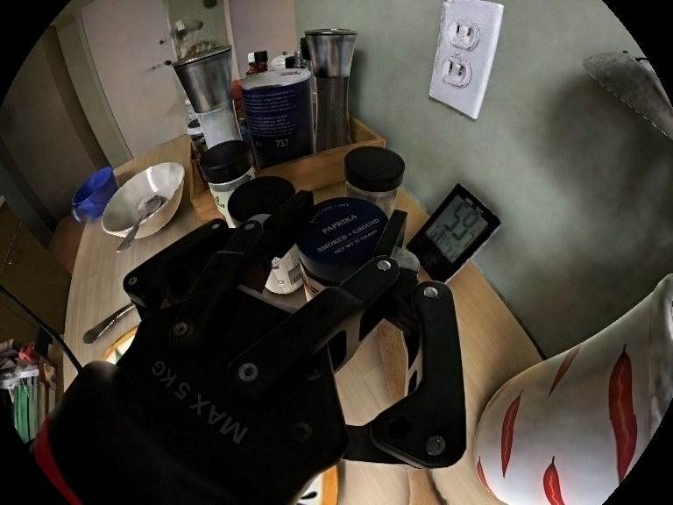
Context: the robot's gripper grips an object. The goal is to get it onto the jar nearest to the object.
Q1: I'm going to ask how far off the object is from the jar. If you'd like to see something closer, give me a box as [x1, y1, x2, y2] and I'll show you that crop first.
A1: [260, 180, 440, 360]
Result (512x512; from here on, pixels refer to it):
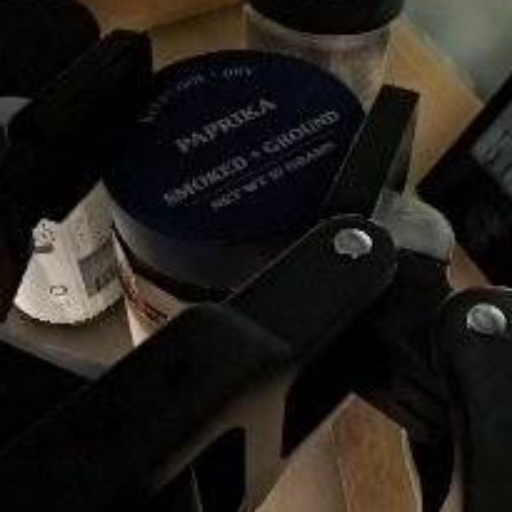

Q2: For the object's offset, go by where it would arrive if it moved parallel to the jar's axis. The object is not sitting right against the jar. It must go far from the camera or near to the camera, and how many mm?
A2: Near to the camera, by 3 mm.

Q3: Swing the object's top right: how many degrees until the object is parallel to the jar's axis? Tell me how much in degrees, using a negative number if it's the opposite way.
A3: 5

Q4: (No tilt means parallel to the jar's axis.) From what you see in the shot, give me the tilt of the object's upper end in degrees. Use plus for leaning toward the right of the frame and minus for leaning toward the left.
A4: -5°

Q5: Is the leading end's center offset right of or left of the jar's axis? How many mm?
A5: right, 3 mm

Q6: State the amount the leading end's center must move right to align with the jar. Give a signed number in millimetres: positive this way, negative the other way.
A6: -3

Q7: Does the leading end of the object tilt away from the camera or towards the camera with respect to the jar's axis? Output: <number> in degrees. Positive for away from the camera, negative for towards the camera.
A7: -3

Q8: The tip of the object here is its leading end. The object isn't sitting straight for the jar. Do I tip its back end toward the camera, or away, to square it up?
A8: Toward
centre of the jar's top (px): [222, 209]
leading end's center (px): [238, 180]
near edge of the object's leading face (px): [236, 290]
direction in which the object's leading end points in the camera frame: [0.09, 0.63, 0.77]
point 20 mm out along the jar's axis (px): [223, 142]
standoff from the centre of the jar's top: 6 mm
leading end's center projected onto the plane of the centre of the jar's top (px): [237, 198]
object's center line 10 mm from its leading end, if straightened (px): [239, 146]
